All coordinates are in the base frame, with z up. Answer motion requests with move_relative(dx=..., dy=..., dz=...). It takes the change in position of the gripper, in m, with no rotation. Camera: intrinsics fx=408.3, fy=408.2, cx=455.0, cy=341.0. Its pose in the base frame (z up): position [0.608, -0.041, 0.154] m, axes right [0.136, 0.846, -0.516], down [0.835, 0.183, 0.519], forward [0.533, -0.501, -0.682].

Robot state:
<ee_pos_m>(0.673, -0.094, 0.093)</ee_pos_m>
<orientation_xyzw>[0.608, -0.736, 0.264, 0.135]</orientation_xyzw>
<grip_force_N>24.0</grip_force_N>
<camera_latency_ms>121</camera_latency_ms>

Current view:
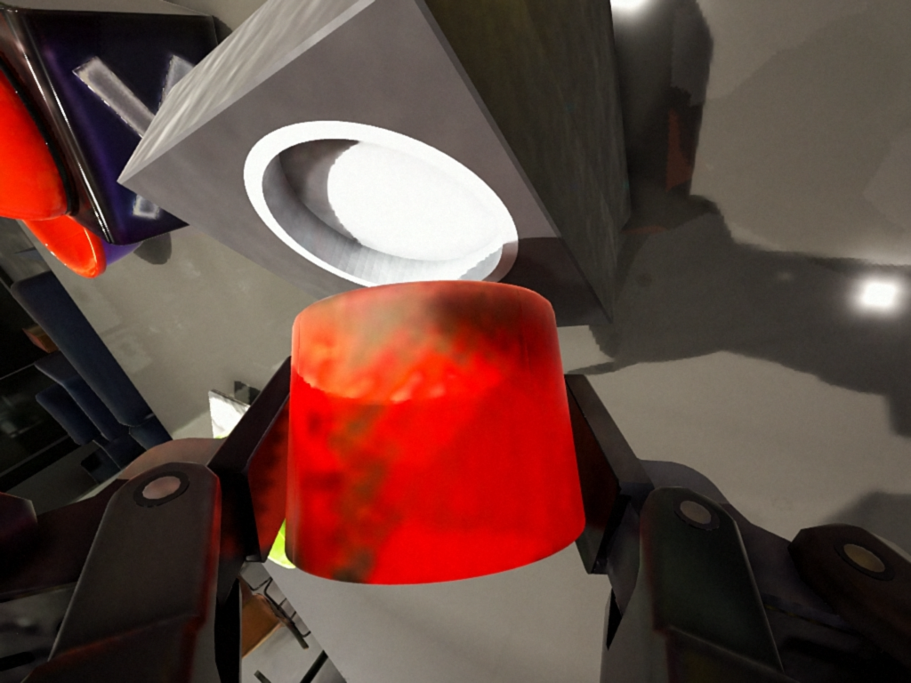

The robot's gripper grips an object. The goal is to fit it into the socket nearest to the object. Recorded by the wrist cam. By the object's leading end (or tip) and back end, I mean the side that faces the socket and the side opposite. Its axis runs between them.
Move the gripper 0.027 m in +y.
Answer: move_relative(dx=0.000, dy=0.027, dz=0.000)

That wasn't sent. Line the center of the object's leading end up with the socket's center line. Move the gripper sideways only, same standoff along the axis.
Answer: move_relative(dx=-0.002, dy=-0.013, dz=0.005)
